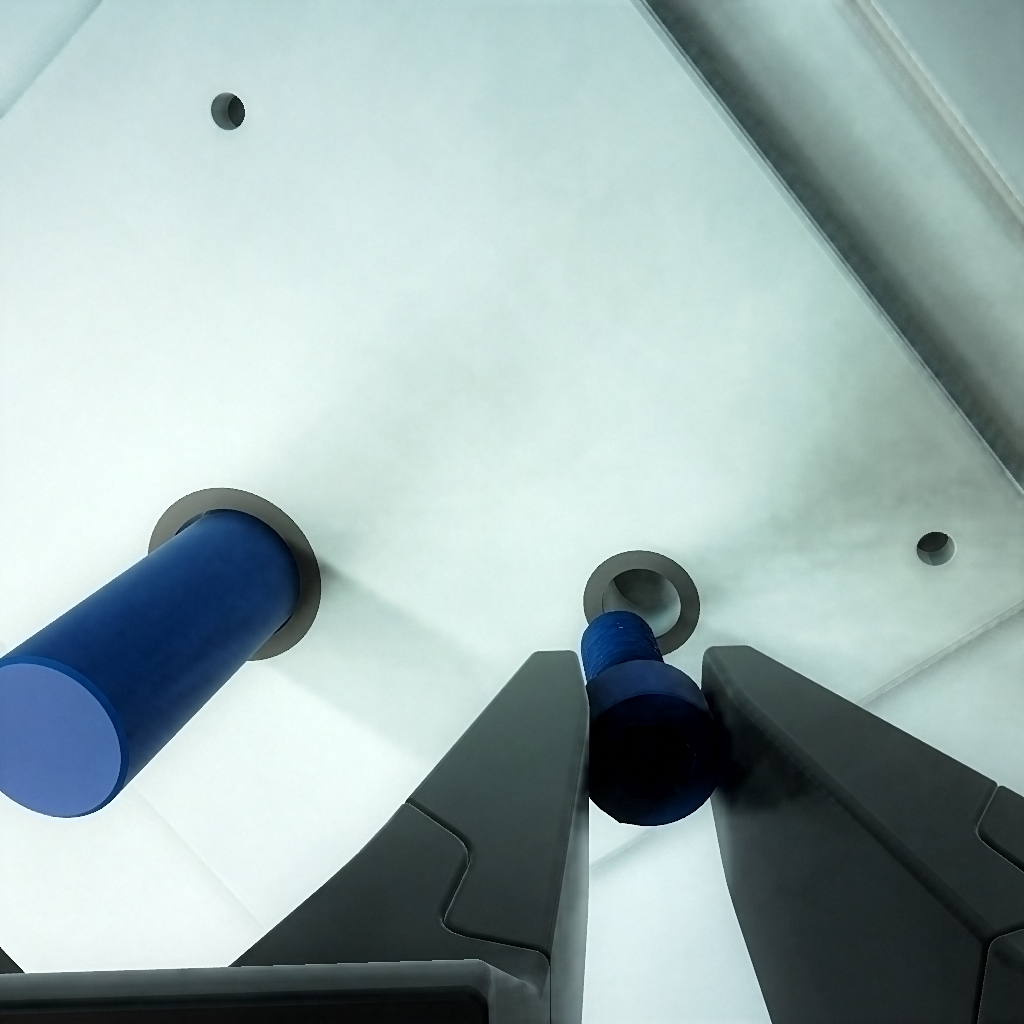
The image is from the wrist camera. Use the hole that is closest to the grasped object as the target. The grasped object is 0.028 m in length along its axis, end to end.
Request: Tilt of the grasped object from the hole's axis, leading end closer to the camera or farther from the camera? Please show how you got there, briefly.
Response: Leading end at (617, 643)
20 mm back along its center line: (639, 720)
If it were straight, that would be at (591, 732)
The difference has a component of 22.1 px closer to the camera
At about 9.54 px/mm, that's 22.1 / 9.54 = 2.3 mm
Its back end leans asin(2.3 / 20) = 7° that way, so its leading end points farther from the camera
Answer: Farther

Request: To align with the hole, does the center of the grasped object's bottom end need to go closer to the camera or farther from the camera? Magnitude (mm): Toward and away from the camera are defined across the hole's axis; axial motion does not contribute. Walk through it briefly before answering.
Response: Leading end at (617, 643), hole at (641, 605)
Gap along the axis ≈ 5.6 mm
Pushed straight in, it lands at (623, 623)
Its miss has a component of 22.0 px farther from the camera
Scale that way ≈ 8.12 px/mm
Offset = 22.0 / 8.12 = 2.7 mm
Answer: Closer, 2.7 mm

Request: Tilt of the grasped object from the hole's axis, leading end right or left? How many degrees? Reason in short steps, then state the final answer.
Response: Leading end at (617, 643)
20 mm back along its center line: (639, 720)
If it were straight, that would be at (591, 732)
The difference has a component of 43.1 px right
At about 10.9 px/mm, that's 43.1 / 10.9 = 4.0 mm
Its back end leans asin(4.0 / 20) = 12° that way, so its leading end points left
Answer: Left, 12°

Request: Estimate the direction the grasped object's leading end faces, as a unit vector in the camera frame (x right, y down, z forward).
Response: [-0.02, -0.25, 0.97]

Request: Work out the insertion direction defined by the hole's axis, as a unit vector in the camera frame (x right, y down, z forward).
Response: [0.20, -0.31, 0.93]

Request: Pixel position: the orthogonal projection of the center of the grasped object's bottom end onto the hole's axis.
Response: (635, 625)

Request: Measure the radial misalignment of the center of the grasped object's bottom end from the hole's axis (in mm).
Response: 3.1 mm
